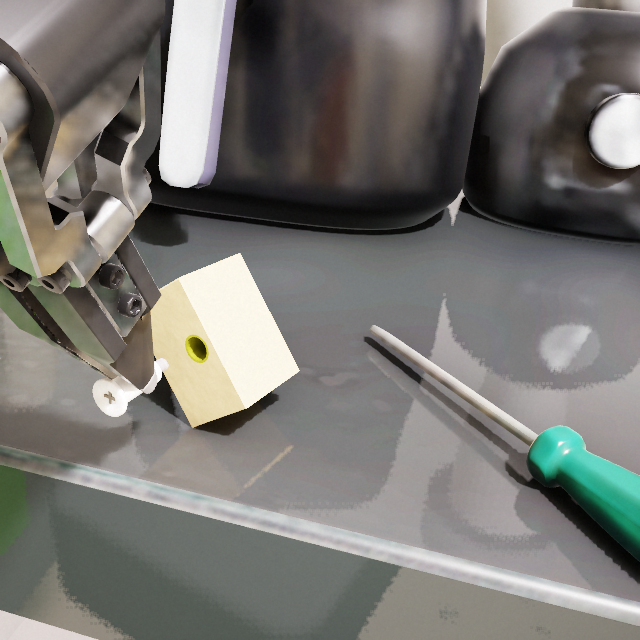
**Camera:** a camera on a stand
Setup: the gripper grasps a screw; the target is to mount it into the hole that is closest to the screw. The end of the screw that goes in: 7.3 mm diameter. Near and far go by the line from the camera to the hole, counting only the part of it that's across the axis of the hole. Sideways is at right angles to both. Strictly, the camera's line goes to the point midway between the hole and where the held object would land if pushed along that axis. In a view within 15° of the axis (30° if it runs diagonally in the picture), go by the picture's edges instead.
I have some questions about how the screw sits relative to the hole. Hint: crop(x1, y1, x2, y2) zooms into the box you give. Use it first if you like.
crop(80, 270, 250, 440)
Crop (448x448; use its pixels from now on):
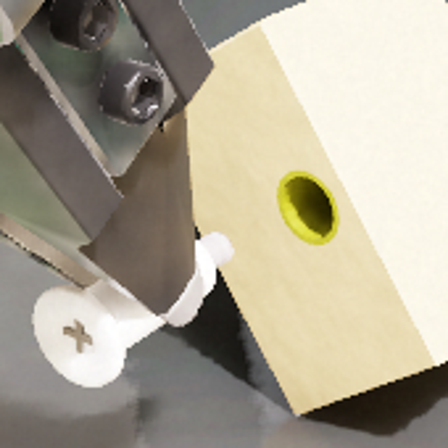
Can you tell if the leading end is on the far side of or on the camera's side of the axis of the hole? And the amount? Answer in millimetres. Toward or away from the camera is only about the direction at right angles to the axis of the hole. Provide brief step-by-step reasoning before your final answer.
Leading end at (221, 245), hole at (307, 208)
Gap along the axis ≈ 16.3 mm
Pushed straight in, it lands at (318, 193)
Its miss has a component of 16.0 px towards the camera
Scale that way ≈ 5.75 px/mm
Offset = 16.0 / 5.75 = 2.8 mm
Final answer: camera's side, 2.8 mm
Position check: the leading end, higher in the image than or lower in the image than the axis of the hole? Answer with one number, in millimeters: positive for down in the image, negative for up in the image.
-0.9
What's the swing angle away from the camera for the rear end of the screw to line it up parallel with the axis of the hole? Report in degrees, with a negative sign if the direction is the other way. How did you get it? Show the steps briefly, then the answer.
If it were straight, the screw would be seen about 51° from end-on
It's seen about 47° from end-on
Its rear end leans 51 - 47 = 4° towards the camera, so its leading end points away from the camera
Final answer: 4
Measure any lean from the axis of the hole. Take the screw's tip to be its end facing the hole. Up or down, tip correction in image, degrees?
Down 3°
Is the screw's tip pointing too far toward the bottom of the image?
No
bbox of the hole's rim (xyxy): [281, 176, 334, 239]
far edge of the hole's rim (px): (287, 218)
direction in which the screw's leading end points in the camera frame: [0.44, -0.35, 0.83]
